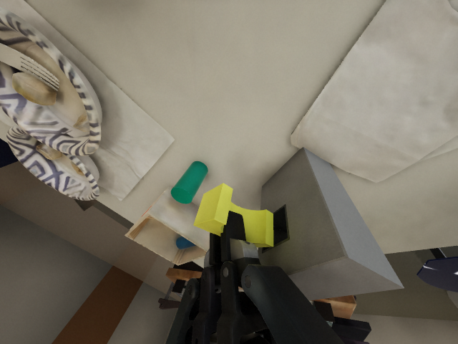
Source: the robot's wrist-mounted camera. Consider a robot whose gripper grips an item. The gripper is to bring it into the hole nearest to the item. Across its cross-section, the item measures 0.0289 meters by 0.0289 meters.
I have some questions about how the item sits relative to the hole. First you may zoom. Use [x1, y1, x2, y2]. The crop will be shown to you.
[180, 160, 320, 300]
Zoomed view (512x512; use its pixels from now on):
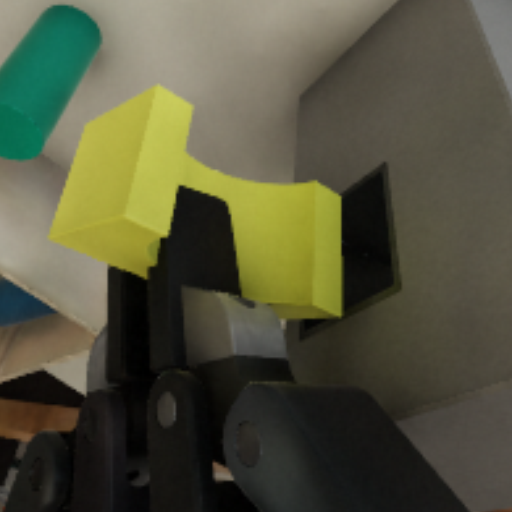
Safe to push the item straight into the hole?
No. Tilt the item's tail end 18 deg away from the viewer, pivoting on its leading end. Twist it 11 deg anticlockwise, as seen from its tail end. Move the item 0.81 cm toward the top of the picture. Then push it straight in.
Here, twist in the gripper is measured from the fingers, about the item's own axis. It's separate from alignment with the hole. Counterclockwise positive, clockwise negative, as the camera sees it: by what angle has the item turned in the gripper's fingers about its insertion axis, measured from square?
-11°
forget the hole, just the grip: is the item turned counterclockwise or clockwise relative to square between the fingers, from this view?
clockwise
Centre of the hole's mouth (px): (343, 249)
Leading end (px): (294, 259)
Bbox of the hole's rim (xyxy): [304, 169, 394, 331]
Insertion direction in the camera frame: [0.86, 0.49, 0.13]
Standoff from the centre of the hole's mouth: 1.14 cm
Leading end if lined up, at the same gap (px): (307, 229)
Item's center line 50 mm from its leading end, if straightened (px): (123, 169)
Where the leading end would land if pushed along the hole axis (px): (331, 278)
